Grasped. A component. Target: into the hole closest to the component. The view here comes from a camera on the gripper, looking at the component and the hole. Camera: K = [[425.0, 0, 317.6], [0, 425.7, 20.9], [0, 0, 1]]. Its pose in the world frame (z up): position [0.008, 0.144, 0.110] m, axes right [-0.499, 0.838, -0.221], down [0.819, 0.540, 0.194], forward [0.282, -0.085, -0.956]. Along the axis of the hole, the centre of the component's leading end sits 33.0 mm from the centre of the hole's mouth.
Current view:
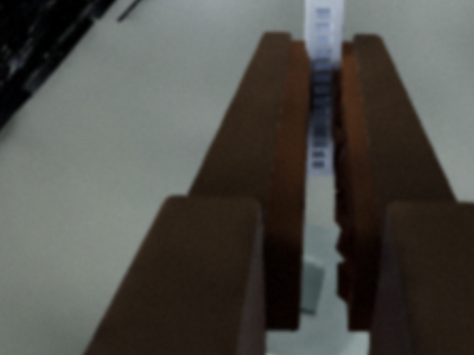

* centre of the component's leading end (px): x=317, y=160
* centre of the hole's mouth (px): x=301, y=281
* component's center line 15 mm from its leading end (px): x=320, y=85
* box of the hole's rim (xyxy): [271, 251, 328, 316]
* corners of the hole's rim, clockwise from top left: x=288, y=251, x=328, y=261, x=315, y=316, x=271, y=304
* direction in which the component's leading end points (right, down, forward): [-0.03, 0.91, 0.41]
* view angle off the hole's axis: 33.2 deg
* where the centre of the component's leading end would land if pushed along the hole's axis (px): x=313, y=284
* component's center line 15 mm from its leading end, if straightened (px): x=320, y=86
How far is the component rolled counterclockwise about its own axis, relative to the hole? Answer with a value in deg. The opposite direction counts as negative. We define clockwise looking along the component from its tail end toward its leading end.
18.2
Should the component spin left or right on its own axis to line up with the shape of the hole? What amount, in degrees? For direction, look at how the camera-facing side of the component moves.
18.2 deg left
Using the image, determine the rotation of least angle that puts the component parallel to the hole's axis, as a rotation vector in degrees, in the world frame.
[0, 1, 0]
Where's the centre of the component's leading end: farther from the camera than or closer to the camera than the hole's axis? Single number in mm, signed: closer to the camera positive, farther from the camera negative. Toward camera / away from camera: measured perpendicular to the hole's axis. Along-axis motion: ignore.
0.5
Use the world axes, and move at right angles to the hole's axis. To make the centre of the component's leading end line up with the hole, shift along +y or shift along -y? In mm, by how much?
2.3 mm -y
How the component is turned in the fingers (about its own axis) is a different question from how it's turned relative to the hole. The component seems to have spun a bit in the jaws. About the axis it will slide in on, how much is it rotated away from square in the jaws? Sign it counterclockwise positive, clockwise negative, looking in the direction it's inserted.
5.0°
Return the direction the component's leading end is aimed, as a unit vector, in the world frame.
[0.88, 0.43, -0.21]
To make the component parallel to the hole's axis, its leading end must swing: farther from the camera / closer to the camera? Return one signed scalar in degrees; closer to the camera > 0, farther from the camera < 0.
-1.1
